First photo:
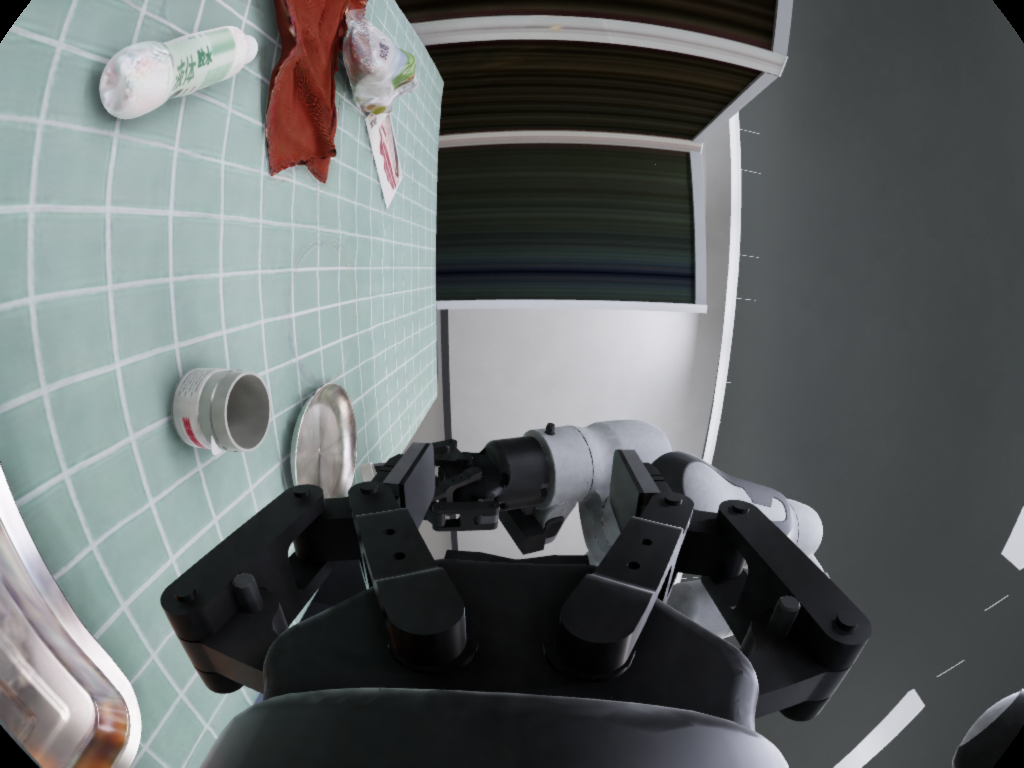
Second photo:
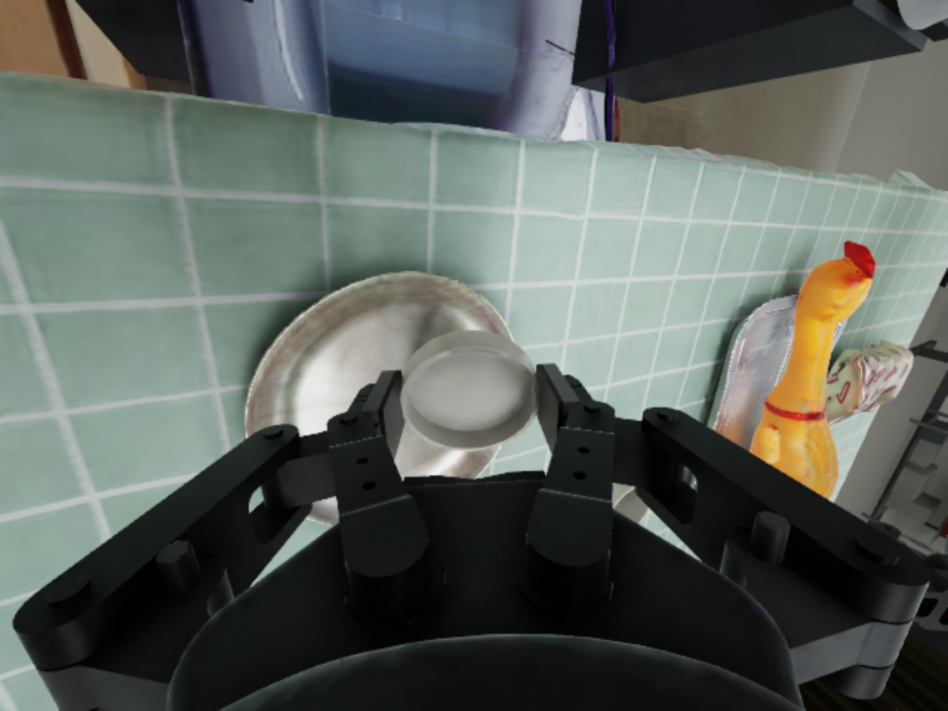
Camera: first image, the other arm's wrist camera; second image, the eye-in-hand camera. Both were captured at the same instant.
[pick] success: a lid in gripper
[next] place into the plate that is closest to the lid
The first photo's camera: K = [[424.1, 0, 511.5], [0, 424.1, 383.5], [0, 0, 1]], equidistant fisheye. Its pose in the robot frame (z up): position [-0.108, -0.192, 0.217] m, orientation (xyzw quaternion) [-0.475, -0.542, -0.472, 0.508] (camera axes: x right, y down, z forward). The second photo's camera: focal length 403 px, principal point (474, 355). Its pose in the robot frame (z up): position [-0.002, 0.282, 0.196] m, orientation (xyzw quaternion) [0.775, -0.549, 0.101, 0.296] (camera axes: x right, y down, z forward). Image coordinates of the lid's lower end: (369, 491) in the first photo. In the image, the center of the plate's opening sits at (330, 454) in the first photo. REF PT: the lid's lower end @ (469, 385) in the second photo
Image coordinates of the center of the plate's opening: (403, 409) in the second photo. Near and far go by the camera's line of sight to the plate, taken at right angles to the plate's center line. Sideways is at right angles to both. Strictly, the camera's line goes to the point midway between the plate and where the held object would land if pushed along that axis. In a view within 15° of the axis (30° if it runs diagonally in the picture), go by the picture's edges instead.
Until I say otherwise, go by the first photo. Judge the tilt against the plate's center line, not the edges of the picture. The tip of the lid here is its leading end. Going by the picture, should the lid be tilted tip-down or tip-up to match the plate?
tip-up

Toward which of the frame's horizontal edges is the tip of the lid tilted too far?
Toward the bottom edge

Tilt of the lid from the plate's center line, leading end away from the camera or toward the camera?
toward

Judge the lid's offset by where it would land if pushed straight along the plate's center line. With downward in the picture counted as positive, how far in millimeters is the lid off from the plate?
+33 mm

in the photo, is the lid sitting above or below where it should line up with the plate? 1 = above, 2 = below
2
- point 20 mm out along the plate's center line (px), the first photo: (348, 455)
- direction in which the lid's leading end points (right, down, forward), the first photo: [-0.90, 0.33, -0.29]
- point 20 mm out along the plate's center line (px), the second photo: (418, 429)
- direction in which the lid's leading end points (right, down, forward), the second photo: [-0.05, -0.59, 0.81]
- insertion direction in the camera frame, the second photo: [-0.48, -0.35, 0.80]
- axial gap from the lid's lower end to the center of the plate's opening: 43 mm
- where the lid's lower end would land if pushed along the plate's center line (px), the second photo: (427, 348)
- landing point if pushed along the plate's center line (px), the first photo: (329, 487)
